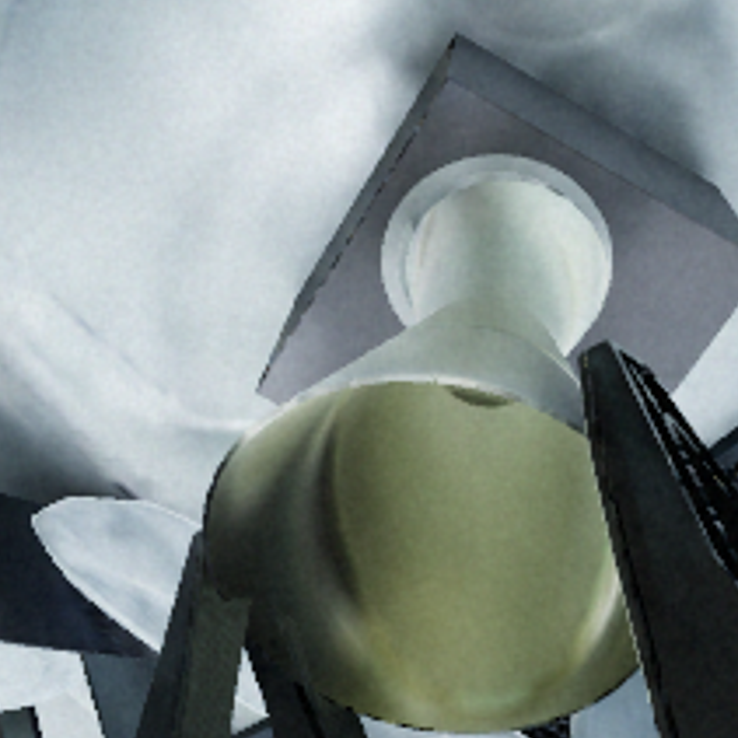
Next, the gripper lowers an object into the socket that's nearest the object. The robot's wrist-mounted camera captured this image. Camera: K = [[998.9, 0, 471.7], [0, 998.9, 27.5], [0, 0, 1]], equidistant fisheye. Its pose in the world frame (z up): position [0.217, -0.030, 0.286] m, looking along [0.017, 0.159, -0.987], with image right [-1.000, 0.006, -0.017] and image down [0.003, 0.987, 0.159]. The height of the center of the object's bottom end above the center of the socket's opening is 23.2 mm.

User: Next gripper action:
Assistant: Tilt the object's rear end 6.3 degrees right, pivoting on its leading end. Shift the object 2.0 mm left and 7.2 mm away from the camera. Then guide it straight in.
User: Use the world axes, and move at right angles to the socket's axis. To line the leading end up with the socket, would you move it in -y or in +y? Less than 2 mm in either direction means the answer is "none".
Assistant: +y
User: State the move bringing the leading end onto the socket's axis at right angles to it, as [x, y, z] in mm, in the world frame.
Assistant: [1.8, 7.3, 0.0]
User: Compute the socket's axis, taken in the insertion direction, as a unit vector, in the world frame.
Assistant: [0.00, 0.00, -1.00]
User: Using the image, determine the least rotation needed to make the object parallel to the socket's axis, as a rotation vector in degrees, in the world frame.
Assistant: [1, -6, 0]
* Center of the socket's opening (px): [496, 265]
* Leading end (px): [506, 275]
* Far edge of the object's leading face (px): [508, 363]
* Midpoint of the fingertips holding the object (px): [399, 475]
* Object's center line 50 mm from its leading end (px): [478, 391]
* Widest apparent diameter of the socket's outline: 198 px
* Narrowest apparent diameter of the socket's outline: 180 px
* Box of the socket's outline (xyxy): [398, 171, 595, 352]
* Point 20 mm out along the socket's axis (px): [497, 299]
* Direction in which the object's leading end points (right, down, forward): [0.13, -0.17, 0.98]
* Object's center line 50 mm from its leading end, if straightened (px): [510, 389]
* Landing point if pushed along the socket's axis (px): [504, 237]
